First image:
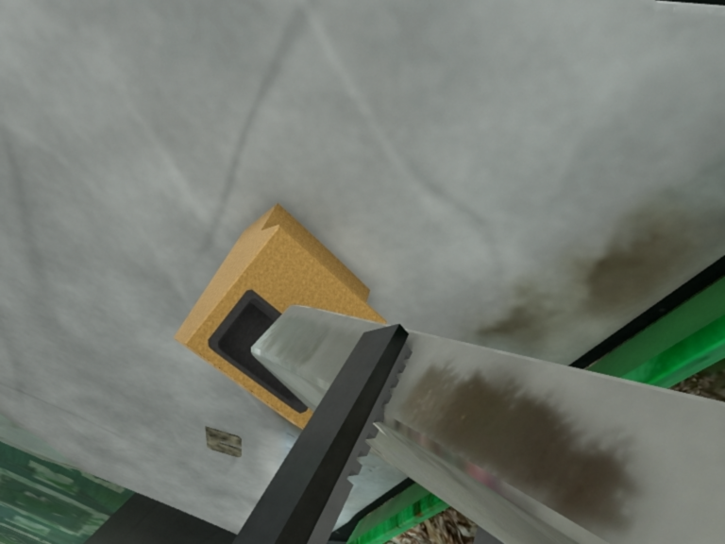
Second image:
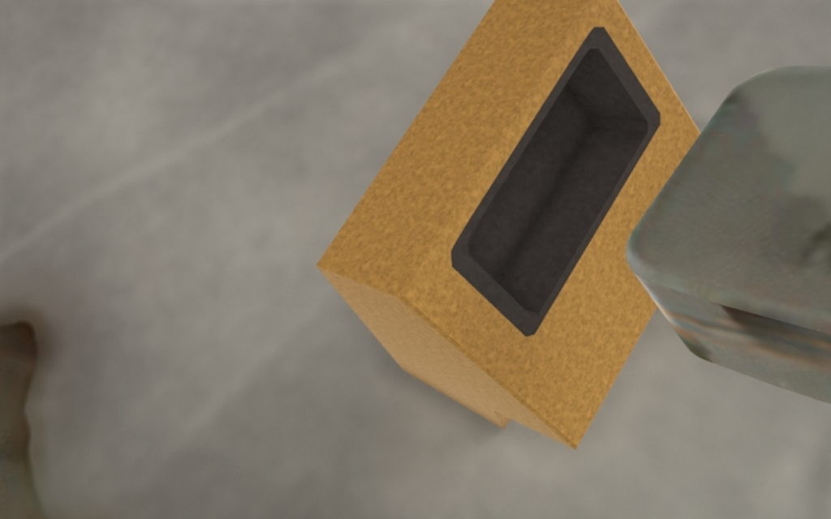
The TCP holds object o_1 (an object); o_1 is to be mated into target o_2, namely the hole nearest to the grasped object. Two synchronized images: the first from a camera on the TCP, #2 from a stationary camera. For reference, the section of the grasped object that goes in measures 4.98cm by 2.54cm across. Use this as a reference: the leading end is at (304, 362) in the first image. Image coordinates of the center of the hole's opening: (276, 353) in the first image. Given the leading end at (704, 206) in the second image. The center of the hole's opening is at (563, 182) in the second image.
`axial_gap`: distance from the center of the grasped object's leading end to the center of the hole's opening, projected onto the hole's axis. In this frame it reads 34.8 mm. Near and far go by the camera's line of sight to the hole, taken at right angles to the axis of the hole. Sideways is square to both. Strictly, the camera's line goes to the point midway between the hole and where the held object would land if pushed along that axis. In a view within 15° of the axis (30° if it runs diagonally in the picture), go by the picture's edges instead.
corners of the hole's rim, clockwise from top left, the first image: (253, 296), (331, 359), (299, 407), (214, 345)
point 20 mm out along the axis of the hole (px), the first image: (292, 357)
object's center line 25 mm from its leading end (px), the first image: (328, 374)
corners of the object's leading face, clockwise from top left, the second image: (732, 77), (782, 172), (677, 332), (614, 245)
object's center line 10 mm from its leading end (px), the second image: (752, 212)
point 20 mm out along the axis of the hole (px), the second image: (639, 195)
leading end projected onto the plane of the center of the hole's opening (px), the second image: (563, 181)
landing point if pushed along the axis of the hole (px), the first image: (276, 353)
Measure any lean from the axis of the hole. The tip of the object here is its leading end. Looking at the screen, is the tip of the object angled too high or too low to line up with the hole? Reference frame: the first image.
Too high
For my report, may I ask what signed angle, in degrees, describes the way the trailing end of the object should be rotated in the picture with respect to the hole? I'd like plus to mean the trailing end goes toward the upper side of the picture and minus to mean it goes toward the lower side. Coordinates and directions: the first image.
+4°
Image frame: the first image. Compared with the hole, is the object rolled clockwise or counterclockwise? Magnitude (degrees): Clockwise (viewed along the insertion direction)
6 deg clockwise
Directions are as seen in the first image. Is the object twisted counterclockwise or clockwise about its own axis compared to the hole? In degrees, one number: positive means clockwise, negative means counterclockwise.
6
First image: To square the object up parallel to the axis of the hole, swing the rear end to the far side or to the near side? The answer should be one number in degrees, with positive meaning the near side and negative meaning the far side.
-1
